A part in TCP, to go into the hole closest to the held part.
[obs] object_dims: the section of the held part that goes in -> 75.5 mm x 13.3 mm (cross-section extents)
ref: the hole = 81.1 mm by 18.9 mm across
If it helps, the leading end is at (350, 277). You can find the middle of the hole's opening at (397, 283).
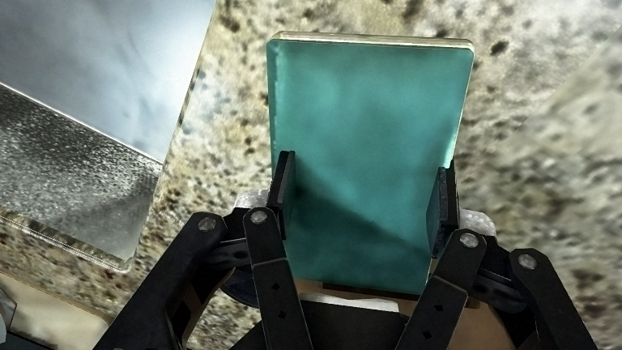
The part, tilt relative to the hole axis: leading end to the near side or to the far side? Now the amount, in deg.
Near side, 6.8 degrees
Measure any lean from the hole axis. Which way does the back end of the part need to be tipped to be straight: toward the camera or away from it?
The back end needs to be tipped toward the camera.
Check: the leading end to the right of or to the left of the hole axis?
Left
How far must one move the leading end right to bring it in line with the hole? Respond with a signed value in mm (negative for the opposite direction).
24.3
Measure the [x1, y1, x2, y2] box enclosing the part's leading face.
[276, 260, 425, 296]
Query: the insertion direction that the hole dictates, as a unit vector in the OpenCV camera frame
[0.02, 0.80, 0.60]
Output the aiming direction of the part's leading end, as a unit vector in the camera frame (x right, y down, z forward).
[-0.01, 0.87, 0.50]
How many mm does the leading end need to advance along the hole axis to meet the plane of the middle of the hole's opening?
3.0 mm
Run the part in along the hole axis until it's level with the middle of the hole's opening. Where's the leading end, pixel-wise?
(349, 281)
